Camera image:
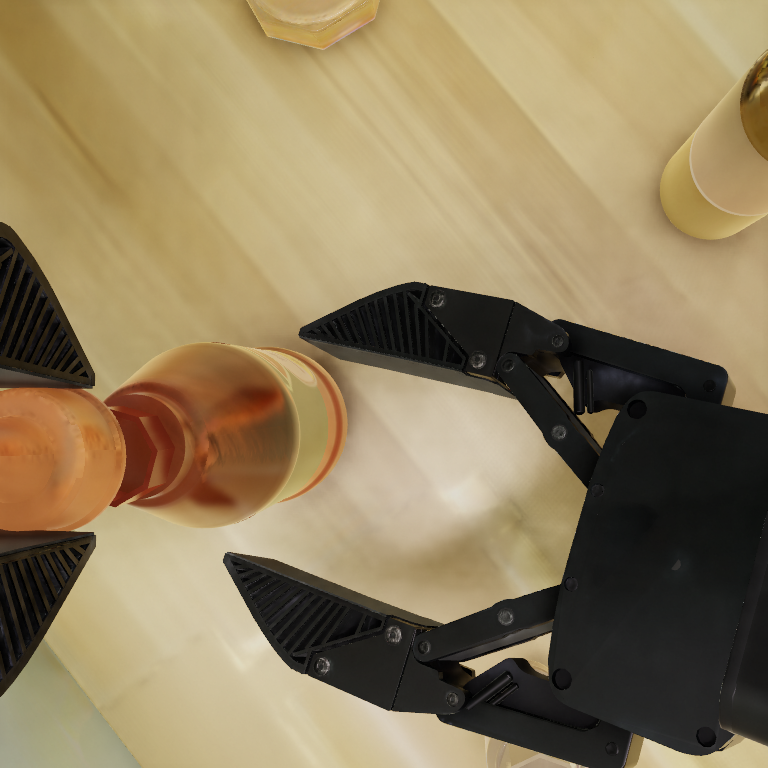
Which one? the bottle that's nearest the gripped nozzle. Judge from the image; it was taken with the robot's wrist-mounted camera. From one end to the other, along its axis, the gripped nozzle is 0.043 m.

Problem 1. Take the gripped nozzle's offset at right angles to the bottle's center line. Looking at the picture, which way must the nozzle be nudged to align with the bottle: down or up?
Down
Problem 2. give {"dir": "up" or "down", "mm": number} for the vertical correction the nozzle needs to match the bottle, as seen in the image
{"dir": "down", "mm": 1.9}
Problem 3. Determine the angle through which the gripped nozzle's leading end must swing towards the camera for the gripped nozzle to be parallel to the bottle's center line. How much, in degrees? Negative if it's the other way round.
-0.9
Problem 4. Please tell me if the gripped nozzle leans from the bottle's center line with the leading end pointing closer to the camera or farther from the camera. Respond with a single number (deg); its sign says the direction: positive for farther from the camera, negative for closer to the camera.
-0.9
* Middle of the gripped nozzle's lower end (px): (56, 458)
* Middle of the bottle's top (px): (108, 457)
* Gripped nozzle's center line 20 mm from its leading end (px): (8, 458)
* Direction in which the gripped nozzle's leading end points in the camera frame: [0.12, 0.07, 0.99]
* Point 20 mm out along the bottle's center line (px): (74, 463)
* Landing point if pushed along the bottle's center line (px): (108, 449)
